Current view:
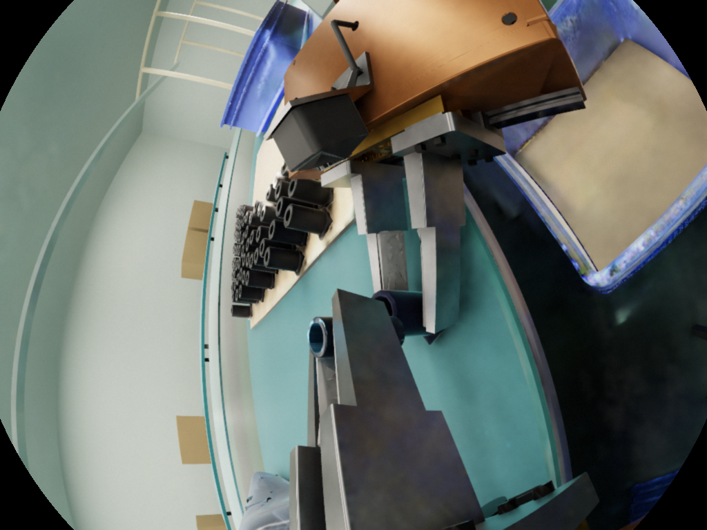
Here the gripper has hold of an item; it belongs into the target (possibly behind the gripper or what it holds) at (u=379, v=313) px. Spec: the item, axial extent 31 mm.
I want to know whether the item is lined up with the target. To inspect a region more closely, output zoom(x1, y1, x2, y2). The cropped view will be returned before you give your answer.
zoom(280, 260, 450, 430)
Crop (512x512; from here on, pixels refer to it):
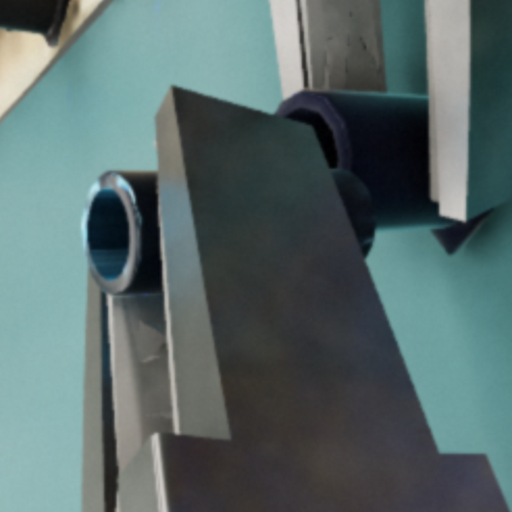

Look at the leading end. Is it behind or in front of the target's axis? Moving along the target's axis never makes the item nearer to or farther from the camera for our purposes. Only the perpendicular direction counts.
in front
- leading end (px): (341, 220)
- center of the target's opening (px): (300, 161)
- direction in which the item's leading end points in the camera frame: [0.82, 0.11, 0.56]
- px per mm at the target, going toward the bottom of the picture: 7.7
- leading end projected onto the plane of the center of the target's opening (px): (347, 220)
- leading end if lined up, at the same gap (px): (293, 161)
